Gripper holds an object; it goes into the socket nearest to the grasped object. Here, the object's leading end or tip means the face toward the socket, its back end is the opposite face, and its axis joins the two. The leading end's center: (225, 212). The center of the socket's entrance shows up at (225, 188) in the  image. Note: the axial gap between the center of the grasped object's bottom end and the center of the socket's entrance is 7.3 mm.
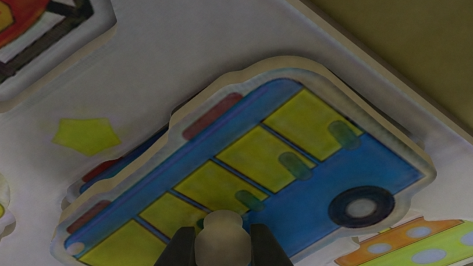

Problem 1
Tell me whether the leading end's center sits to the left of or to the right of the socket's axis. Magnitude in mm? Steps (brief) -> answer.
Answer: Leading end at (225, 212), socket at (225, 188)
Gap along the axis ≈ 7.3 mm
Pushed straight in, it lands at (225, 182)
Its miss has a component of 0.0 px left
Scale that way ≈ 4.52 px/mm
Offset = 0.0 / 4.52 = 0.0 mm
Answer: 0.0 mm

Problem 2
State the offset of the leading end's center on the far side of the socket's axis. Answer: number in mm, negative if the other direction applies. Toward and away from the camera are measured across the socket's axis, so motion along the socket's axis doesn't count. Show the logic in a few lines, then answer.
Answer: Leading end at (225, 212), socket at (225, 188)
Gap along the axis ≈ 7.3 mm
Pushed straight in, it lands at (225, 182)
Its miss has a component of 6.3 px to the near side
Scale that way ≈ 2.4 px/mm
Offset = 6.3 / 2.4 = 2.6 mm
Answer: -2.6

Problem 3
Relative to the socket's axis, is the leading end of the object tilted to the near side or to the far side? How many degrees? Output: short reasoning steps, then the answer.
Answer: If it were straight, the object would be seen about 61° from end-on
It's seen about 52° from end-on
Its back end leans 61 - 52 = 9° to the near side, so its leading end points to the far side
Answer: 9 degrees to the far side
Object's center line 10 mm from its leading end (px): (225, 254)
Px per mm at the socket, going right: 4.5
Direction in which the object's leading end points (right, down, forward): [-0.05, -0.59, 0.81]
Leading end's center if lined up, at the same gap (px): (225, 218)
